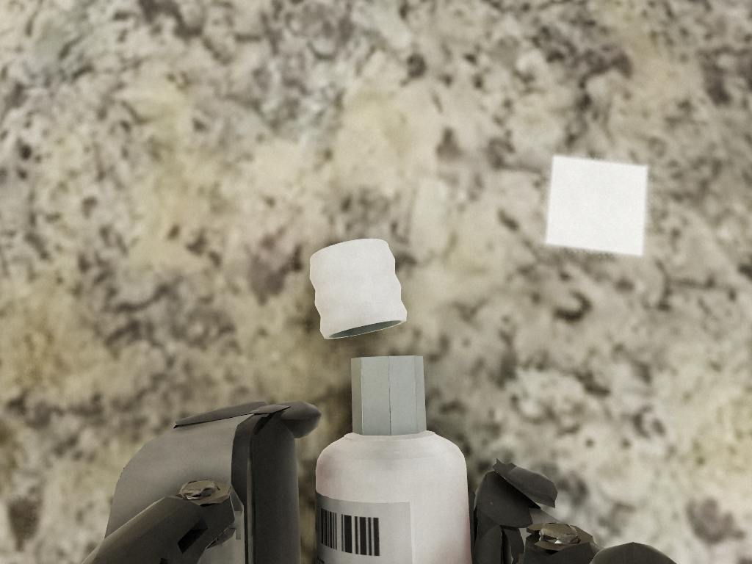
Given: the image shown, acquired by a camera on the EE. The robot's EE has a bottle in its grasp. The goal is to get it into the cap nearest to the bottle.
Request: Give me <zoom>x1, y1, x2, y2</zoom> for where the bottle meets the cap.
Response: <zoom>110, 144, 530, 564</zoom>
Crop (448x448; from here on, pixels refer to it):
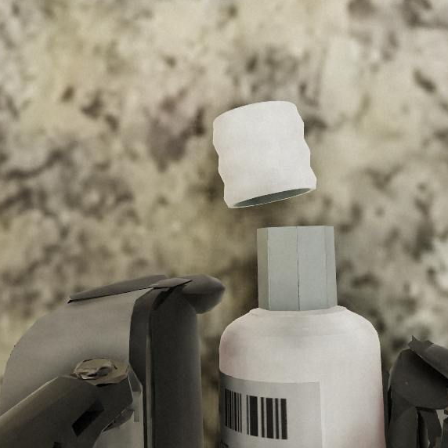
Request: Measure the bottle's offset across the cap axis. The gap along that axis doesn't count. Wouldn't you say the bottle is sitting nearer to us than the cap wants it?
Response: Yes
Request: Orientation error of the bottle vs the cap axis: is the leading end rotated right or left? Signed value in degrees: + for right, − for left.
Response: 10
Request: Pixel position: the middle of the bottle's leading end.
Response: (295, 227)
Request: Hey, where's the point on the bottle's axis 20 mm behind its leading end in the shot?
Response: (298, 326)
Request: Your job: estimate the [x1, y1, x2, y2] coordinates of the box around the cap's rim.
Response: [233, 188, 311, 206]
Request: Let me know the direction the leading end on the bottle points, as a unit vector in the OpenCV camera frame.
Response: [-0.03, -0.98, 0.18]
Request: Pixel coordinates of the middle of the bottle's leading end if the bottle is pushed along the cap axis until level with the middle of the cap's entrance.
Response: (287, 192)
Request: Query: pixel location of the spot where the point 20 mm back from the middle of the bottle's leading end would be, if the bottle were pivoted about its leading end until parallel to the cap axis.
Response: (316, 324)
